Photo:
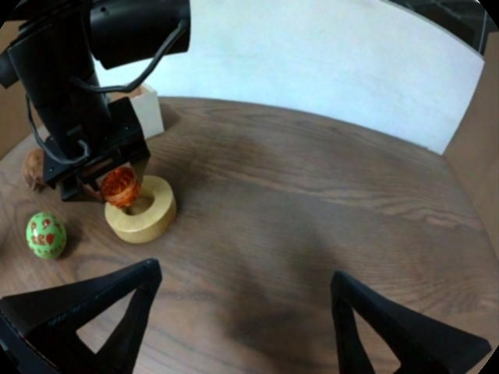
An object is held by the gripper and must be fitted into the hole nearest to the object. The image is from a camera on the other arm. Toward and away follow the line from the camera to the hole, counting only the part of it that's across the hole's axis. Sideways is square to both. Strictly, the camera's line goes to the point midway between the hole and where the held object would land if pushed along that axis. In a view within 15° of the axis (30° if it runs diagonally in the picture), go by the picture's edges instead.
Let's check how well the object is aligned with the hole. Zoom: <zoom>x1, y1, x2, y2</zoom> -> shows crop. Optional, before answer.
<zoom>80, 140, 180, 240</zoom>
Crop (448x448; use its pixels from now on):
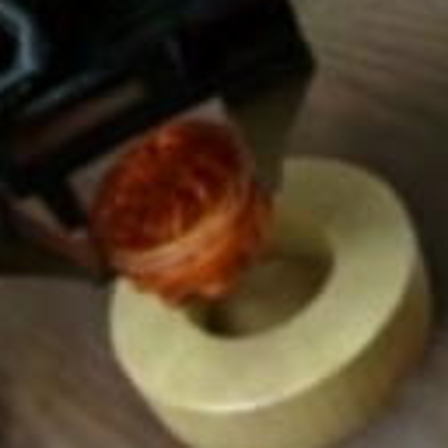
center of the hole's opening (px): (255, 269)
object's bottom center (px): (199, 237)
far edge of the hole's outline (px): (230, 220)
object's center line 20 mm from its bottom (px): (170, 192)
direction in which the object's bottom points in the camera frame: [-0.03, 0.62, 0.78]
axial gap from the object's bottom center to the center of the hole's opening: 20.2 mm
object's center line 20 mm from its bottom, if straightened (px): (175, 185)
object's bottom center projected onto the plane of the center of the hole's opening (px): (223, 284)
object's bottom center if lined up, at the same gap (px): (232, 221)
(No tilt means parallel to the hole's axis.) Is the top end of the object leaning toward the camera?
Yes
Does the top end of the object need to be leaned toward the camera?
No
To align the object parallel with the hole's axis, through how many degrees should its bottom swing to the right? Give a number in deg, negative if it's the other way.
-6
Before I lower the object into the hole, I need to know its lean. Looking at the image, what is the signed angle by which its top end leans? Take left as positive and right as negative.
6°
